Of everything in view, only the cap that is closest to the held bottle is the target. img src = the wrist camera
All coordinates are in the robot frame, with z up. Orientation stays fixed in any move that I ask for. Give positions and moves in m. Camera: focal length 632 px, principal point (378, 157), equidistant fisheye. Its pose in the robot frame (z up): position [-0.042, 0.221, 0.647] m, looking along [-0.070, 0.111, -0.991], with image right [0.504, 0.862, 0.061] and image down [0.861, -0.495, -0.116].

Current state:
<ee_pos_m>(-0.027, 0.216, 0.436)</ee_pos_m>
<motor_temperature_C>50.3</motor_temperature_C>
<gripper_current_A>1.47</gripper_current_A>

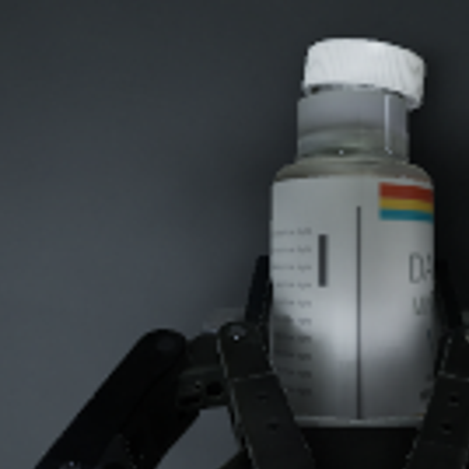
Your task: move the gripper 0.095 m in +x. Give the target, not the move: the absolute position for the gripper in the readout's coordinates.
(0.068, 0.216, 0.436)
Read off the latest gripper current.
1.47 A
